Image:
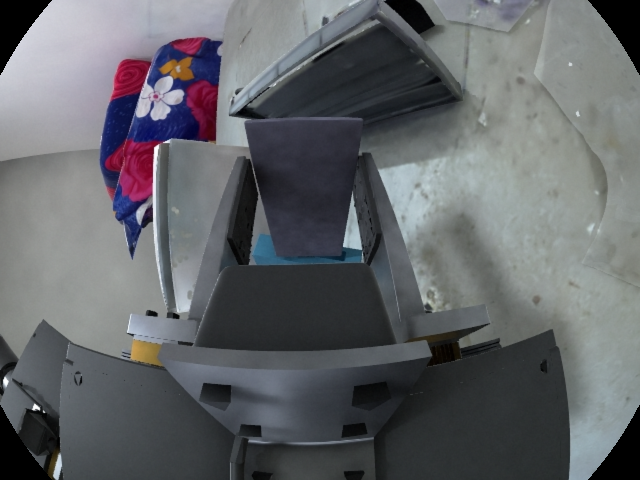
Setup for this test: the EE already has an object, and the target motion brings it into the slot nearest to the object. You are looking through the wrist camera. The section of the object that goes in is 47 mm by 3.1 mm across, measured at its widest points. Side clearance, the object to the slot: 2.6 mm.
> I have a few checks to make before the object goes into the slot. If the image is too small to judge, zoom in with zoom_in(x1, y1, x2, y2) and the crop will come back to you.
zoom_in(210, 70, 450, 310)
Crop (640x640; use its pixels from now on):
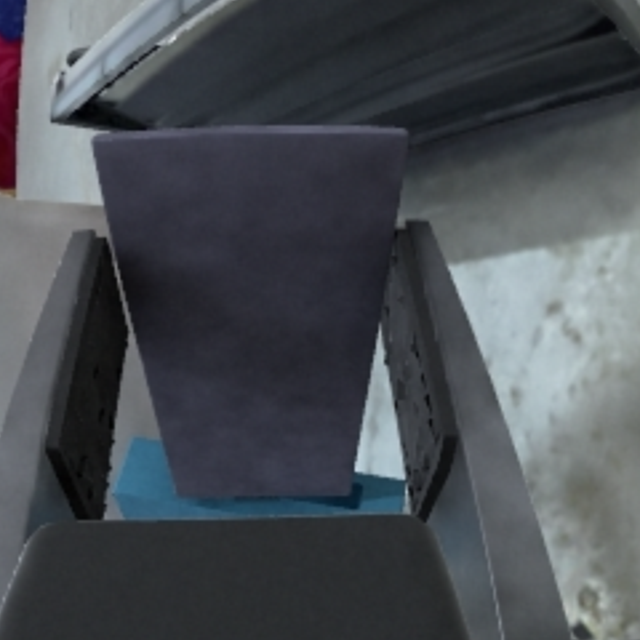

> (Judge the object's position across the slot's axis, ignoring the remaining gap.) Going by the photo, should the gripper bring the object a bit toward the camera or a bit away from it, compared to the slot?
A bit away from the camera, 5.2 mm.

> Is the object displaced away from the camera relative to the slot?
No

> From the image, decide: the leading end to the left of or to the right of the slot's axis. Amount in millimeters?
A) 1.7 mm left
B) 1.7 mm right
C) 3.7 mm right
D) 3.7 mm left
A

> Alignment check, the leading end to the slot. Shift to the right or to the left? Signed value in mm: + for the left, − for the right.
-1.7

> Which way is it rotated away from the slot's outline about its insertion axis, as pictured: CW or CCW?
CCW

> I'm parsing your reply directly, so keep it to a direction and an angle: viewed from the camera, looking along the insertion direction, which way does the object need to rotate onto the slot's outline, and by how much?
clockwise 12°
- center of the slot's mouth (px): [268, 482]
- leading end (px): [263, 493]
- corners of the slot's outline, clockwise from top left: [182, 455], [364, 484], [360, 510], [174, 480]
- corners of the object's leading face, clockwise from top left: [177, 490], [348, 488], [349, 496], [177, 499]
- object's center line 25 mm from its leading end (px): [260, 442]
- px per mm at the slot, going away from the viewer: 3.1
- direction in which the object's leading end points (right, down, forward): [-0.02, 0.54, 0.84]
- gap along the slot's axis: 3.1 mm
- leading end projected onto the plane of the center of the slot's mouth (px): [263, 499]
